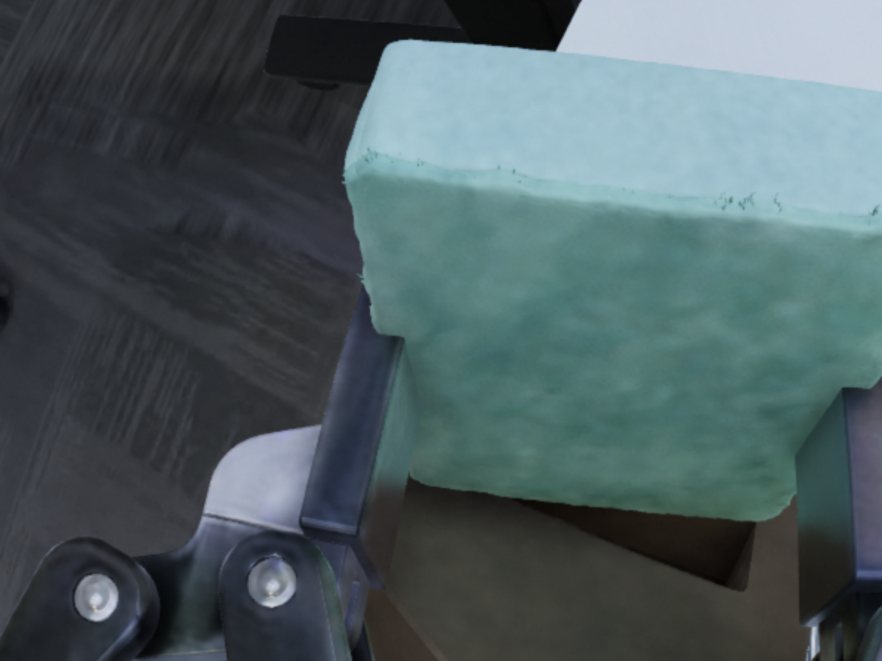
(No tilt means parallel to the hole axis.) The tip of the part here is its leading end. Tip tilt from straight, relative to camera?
29° away from the camera.
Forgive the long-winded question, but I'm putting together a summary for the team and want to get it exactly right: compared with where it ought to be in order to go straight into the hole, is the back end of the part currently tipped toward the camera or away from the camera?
Toward
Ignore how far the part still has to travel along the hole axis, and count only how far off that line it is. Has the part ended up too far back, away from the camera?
No
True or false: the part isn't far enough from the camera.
True
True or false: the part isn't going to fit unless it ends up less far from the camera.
False
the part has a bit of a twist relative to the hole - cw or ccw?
ccw
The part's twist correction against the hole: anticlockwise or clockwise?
The twist correction is clockwise.
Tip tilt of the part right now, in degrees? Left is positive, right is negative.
-2°
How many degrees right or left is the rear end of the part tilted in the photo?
2° left.
